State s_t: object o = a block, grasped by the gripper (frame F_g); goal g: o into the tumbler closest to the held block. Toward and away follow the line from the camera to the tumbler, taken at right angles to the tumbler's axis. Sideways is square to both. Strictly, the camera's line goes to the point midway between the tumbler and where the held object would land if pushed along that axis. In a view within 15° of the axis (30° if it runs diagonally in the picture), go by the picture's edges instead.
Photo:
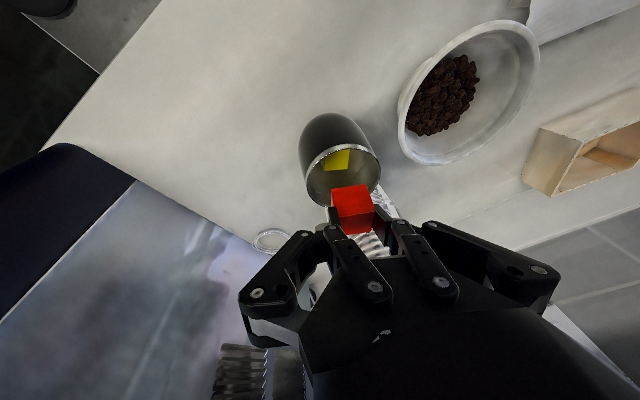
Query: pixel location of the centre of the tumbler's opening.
(343, 182)
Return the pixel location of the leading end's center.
(347, 195)
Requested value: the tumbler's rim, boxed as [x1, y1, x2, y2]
[307, 148, 379, 208]
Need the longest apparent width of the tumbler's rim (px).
74 px
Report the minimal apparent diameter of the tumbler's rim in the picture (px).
56 px
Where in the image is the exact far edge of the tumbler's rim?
(352, 205)
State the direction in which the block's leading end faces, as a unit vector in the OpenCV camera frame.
[-0.07, -0.76, 0.64]
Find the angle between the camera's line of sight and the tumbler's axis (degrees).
40°
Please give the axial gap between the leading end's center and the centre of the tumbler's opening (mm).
11.6 mm
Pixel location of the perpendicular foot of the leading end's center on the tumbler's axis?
(346, 189)
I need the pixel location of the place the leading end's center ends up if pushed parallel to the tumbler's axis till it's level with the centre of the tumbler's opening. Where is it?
(344, 188)
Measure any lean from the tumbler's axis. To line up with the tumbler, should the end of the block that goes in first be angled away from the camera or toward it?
away
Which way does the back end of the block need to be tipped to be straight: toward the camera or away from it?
The back end needs to be tipped toward the camera.
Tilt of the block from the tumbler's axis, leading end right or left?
right
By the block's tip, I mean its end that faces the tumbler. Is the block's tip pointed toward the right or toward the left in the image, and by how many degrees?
Toward the right, 7°
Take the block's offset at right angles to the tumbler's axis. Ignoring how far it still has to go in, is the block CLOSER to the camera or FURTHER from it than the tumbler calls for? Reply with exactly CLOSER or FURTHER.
FURTHER
